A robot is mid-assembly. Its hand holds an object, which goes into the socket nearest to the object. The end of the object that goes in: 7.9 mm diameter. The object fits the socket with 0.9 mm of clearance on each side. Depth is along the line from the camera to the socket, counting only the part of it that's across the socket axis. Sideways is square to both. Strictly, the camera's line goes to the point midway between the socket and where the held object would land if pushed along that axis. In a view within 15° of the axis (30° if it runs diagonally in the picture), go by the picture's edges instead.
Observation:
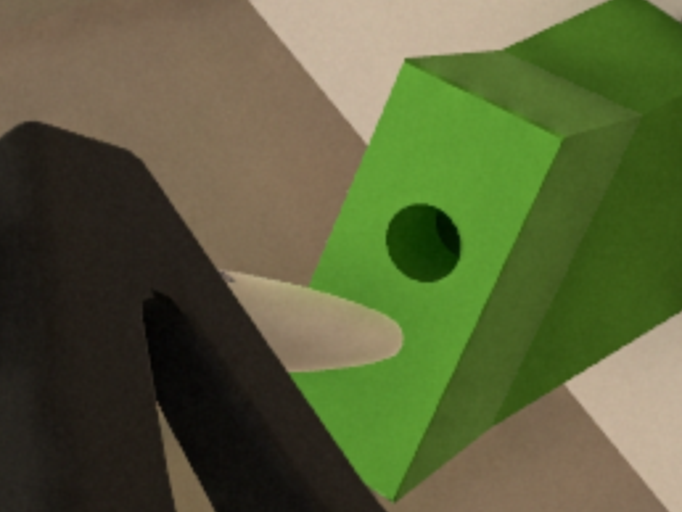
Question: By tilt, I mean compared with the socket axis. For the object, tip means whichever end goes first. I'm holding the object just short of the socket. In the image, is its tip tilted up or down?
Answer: Down

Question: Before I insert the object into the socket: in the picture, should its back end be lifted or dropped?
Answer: Dropped

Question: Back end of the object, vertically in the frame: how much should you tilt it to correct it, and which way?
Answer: 14°, down

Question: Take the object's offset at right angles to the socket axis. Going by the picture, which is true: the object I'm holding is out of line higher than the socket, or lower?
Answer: lower

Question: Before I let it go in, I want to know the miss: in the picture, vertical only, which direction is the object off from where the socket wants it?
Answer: Down
